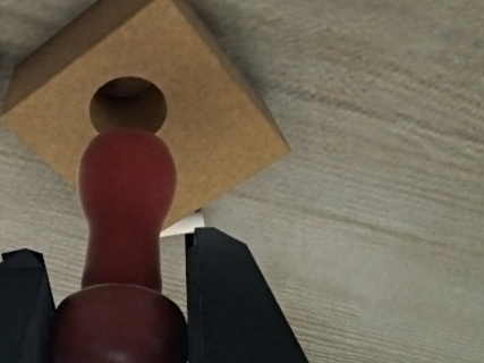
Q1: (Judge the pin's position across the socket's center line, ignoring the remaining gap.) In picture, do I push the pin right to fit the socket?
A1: Yes

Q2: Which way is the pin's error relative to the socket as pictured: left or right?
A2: Left

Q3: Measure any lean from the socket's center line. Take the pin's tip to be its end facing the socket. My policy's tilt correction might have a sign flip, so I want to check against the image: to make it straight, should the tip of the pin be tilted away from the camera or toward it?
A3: The tip should be tilted away from the camera.

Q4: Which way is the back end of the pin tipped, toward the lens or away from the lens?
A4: Away from the lens

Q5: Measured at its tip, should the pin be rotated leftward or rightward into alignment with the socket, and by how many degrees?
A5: Leftward, 6°

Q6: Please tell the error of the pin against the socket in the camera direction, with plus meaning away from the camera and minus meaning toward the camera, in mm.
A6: -9.4 mm

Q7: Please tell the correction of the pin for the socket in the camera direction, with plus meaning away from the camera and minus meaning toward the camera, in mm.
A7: +9.4 mm

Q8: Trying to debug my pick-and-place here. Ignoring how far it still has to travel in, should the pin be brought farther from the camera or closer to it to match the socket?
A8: Farther
